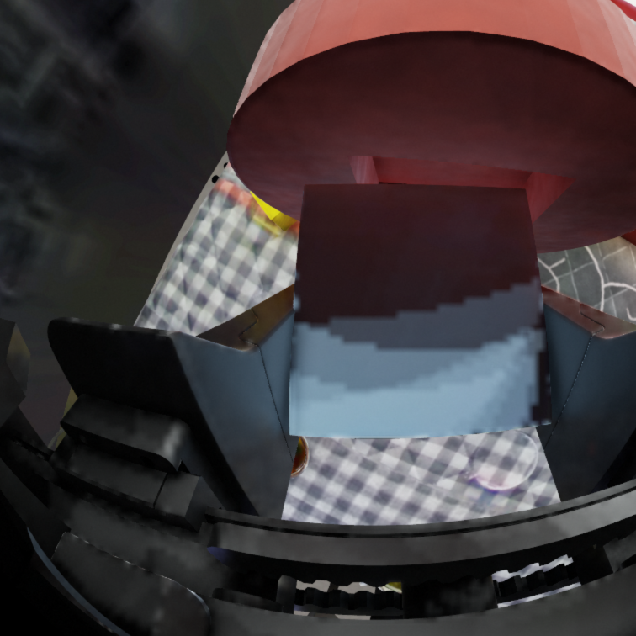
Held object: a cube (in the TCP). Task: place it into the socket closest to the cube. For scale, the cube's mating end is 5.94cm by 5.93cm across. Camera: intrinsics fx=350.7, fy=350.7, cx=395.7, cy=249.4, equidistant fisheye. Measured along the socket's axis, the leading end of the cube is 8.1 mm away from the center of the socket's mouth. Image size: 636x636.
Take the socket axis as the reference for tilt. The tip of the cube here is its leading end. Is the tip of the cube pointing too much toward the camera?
No
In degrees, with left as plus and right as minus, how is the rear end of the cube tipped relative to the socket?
-7°
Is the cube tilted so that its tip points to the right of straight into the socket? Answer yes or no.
no
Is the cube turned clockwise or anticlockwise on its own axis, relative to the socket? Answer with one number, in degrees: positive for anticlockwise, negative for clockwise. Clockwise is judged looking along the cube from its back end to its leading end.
-5
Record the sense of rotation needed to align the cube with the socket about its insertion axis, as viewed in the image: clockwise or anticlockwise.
anticlockwise
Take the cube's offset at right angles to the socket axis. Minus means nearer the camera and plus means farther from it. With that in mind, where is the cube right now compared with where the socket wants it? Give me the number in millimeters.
+3.9 mm
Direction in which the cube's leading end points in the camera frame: [-0.01, -0.94, 0.34]
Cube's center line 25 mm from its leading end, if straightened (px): (402, 305)
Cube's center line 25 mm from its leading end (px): (411, 304)
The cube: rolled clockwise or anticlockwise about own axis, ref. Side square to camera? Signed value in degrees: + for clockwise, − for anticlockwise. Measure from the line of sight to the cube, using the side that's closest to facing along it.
5
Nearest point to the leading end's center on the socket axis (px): (452, 229)
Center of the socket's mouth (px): (453, 205)
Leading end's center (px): (409, 229)
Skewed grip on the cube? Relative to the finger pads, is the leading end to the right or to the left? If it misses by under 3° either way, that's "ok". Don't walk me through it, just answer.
ok
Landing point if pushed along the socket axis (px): (411, 206)
